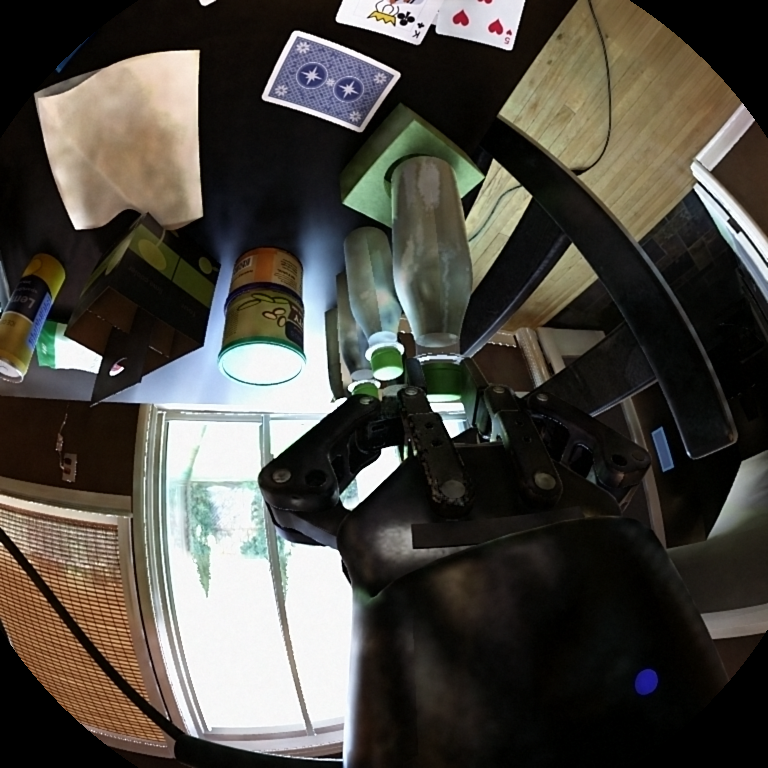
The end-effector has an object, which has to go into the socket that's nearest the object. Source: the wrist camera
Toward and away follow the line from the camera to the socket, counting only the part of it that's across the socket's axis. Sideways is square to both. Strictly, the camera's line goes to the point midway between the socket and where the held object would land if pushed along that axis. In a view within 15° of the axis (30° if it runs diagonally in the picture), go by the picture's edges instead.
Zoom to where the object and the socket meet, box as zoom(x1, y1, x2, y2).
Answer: zoom(320, 80, 640, 400)
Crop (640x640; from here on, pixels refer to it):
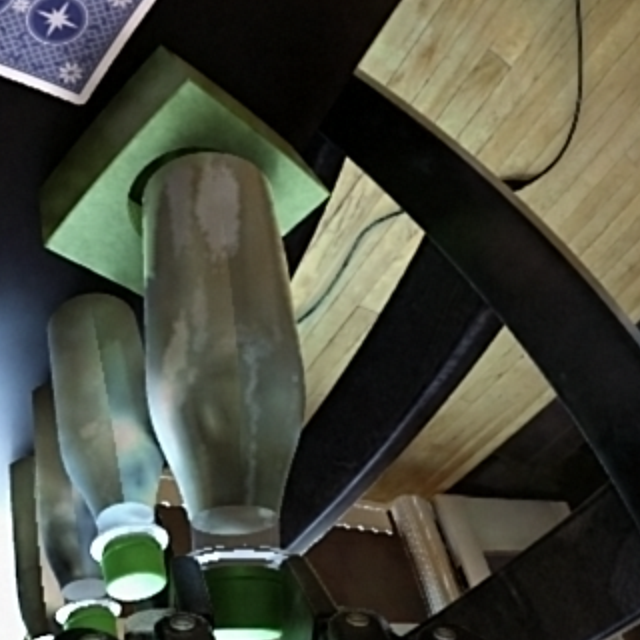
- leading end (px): [208, 200]
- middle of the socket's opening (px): [191, 202]
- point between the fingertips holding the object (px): [236, 587]
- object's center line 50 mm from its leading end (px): [218, 297]
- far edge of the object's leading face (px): [229, 240]
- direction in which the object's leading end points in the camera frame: [0.00, -0.98, 0.20]
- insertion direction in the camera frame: [-0.14, -0.90, 0.41]
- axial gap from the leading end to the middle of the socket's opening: 7.4 mm
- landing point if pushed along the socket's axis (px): [203, 192]
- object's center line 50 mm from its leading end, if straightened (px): [244, 272]
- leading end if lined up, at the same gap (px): [195, 211]

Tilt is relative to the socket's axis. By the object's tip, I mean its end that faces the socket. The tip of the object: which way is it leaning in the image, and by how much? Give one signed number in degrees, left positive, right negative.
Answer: -13°

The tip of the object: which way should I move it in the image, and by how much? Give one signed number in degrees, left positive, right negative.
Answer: 13°

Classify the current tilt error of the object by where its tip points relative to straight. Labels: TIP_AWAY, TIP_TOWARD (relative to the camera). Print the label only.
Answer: TIP_TOWARD

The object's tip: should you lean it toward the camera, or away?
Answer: away

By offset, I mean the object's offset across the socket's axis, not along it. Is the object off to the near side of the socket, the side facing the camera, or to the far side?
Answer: near

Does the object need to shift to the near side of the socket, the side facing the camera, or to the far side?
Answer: far
